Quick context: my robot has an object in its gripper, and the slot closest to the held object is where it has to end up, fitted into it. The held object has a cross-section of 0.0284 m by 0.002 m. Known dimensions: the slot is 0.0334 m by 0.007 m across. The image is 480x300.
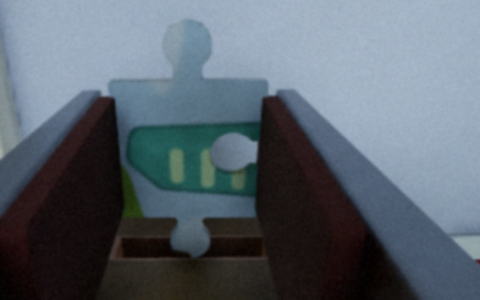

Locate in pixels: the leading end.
(190, 255)
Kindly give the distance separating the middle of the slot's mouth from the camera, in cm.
9.1 cm
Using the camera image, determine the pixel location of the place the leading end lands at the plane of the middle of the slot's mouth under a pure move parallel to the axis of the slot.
(190, 257)
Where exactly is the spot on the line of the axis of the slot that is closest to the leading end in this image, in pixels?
(191, 245)
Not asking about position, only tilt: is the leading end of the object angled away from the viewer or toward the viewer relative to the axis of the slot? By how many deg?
Toward, 2 deg
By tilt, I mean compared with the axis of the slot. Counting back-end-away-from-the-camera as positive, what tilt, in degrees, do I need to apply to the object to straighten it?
-2 degrees
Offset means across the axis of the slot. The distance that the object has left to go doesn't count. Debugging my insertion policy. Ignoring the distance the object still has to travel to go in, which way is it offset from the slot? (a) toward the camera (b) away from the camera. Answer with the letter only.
a
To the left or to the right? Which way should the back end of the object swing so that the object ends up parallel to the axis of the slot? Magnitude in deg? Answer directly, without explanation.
Left, 1 deg
